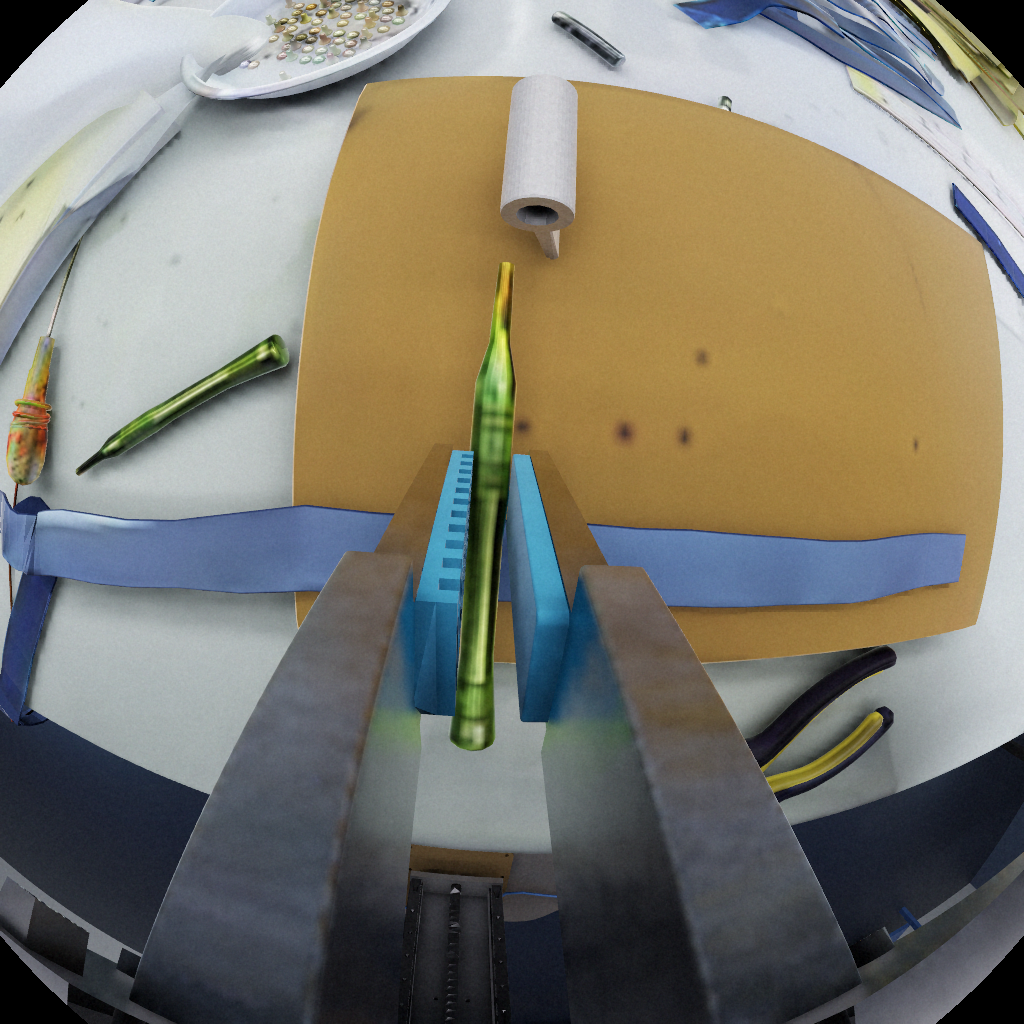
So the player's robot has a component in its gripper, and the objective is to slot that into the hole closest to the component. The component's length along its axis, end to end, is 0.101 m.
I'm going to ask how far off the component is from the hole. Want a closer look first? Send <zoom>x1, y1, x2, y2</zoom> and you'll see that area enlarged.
<zoom>370, 150, 660, 440</zoom>
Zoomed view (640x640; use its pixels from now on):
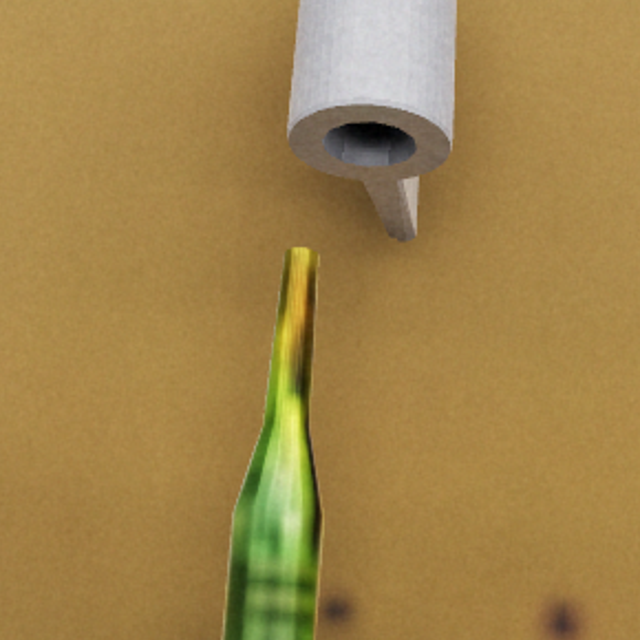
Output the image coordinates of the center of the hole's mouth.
[369, 145]
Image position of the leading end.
[301, 254]
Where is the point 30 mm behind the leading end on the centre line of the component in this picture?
[274, 571]
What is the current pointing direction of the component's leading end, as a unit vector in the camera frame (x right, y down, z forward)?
[0.08, -0.99, -0.11]
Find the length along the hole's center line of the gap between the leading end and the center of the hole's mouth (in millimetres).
13 mm
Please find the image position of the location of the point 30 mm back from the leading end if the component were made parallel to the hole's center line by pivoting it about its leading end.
[278, 572]
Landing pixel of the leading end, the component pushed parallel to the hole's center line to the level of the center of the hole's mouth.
[311, 138]
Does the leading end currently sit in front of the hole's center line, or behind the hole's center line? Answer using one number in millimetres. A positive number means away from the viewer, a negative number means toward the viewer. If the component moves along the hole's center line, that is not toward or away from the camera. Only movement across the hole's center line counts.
-1
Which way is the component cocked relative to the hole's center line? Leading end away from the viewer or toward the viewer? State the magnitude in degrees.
away, 1°
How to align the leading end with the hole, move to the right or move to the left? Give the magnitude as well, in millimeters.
right, 6 mm
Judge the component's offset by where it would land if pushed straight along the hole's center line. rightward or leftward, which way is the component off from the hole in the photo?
leftward
